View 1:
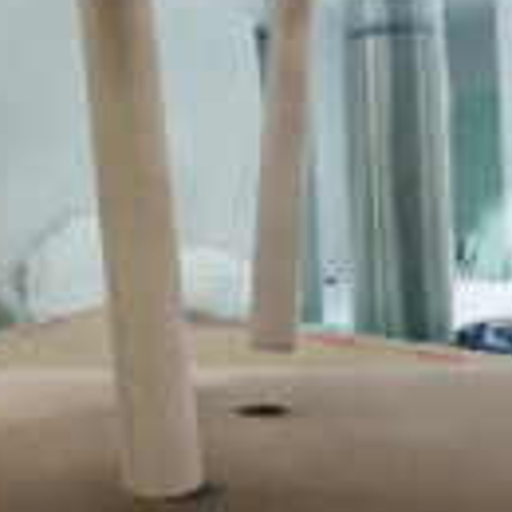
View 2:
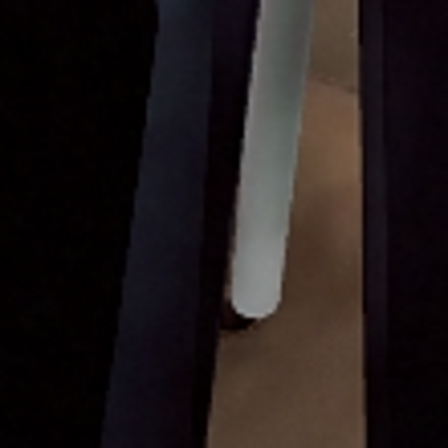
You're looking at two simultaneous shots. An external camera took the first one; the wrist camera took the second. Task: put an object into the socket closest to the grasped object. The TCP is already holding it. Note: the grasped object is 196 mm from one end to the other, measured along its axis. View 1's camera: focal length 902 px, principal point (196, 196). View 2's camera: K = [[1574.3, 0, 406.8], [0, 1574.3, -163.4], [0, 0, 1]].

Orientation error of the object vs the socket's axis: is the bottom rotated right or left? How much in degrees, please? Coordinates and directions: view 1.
Left, 6 degrees

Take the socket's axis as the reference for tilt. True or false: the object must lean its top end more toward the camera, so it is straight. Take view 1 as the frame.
True

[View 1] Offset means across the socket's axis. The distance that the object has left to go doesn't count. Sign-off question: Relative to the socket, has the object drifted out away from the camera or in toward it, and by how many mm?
Out away from the camera, 3.4 mm

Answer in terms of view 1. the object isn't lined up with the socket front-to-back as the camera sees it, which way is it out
back, away from the camera
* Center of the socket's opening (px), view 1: (260, 411)
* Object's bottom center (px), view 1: (272, 351)
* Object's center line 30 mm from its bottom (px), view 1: (290, 45)
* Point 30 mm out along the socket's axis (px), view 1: (248, 68)
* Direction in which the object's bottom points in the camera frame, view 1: [-0.08, 0.97, -0.24]
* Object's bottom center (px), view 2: (254, 300)
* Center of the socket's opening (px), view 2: (235, 313)
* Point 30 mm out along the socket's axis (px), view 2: (201, 86)
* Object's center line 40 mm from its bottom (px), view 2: (281, 33)
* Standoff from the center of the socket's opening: 4.7 mm
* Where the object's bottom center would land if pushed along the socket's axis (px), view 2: (259, 333)
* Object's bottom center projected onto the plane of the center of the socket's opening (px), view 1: (274, 403)

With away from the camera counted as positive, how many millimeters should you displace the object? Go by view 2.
2.9 mm

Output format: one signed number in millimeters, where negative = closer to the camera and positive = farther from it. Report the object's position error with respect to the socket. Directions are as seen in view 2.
-2.9
